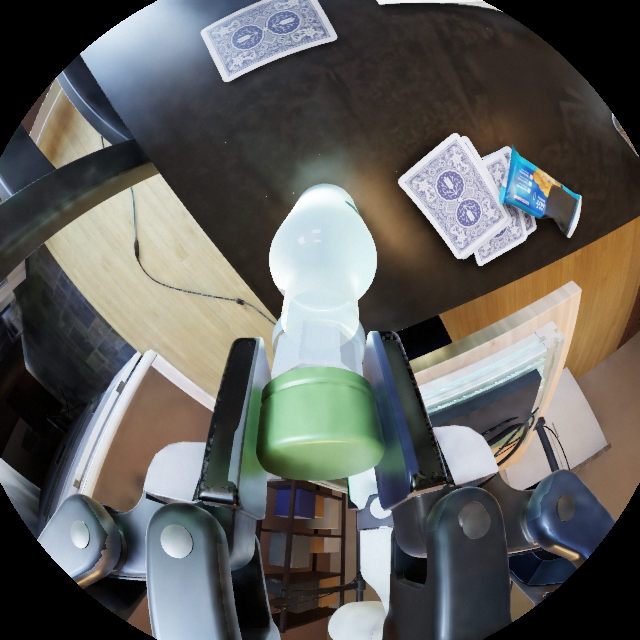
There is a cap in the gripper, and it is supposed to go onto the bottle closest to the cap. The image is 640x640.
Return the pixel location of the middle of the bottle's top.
(316, 388)
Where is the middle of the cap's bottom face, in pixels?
(317, 403)
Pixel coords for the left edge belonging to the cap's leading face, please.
(260, 402)
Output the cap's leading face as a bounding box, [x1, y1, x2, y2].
[260, 365, 374, 428]
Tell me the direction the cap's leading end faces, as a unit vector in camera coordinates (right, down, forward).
[-0.05, -0.61, 0.79]
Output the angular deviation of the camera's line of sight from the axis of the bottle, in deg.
55.3 degrees
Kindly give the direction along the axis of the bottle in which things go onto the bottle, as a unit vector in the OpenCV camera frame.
[0.03, -0.63, 0.77]
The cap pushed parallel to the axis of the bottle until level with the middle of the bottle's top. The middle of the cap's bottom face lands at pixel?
(317, 396)
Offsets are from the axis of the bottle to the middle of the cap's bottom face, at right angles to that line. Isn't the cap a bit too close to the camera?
No
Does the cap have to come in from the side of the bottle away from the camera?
Yes
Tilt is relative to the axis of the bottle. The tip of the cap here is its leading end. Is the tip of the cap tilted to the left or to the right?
The tip is tilted to the left.
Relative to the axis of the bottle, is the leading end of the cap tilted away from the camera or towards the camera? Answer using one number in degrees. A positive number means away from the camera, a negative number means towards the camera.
1.7
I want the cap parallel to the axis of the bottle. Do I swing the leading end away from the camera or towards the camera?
towards
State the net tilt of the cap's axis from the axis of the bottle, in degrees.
4.9 degrees
